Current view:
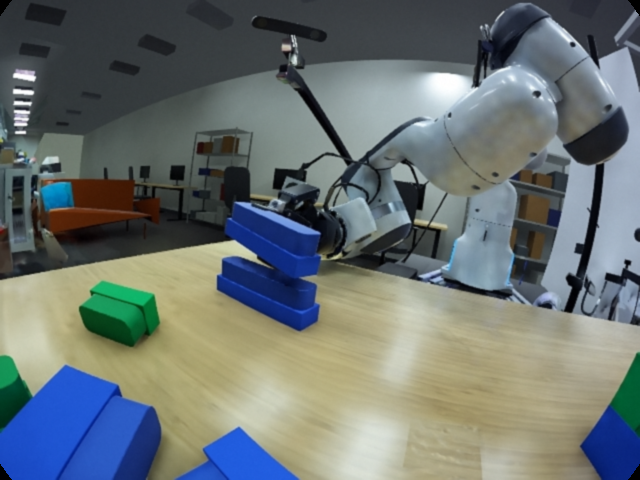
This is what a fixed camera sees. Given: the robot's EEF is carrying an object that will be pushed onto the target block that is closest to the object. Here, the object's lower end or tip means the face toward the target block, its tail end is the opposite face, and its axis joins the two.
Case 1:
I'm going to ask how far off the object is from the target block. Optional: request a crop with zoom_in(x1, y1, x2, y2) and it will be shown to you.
zoom_in(190, 140, 380, 330)
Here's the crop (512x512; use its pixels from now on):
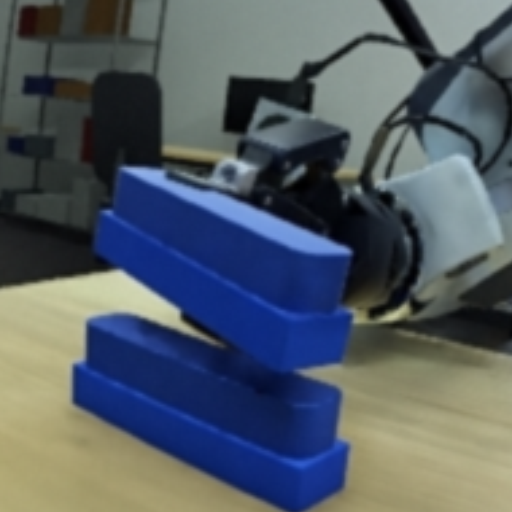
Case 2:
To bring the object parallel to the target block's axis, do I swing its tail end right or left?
Left
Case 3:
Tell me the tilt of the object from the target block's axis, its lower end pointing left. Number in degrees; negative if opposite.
6
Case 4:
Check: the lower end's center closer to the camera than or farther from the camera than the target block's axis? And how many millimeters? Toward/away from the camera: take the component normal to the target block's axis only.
Unclear from this view: somewhere between 2.0 mm farther and 17.0 mm farther. A closer look or another angle would help.
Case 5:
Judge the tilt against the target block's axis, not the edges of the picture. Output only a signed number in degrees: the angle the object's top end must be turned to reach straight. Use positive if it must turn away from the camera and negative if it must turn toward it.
4
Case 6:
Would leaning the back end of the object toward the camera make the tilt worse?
Yes
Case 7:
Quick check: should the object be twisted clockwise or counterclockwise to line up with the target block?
counterclockwise
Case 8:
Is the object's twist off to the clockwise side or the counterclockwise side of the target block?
clockwise
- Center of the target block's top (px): (200, 352)
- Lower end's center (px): (201, 301)
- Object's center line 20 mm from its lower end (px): (211, 252)
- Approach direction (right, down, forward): [-0.13, 0.98, 0.18]
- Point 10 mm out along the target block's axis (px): (202, 328)
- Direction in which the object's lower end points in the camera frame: [-0.24, 0.94, 0.23]
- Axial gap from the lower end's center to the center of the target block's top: 19.2 mm
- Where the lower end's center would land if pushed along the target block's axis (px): (198, 347)
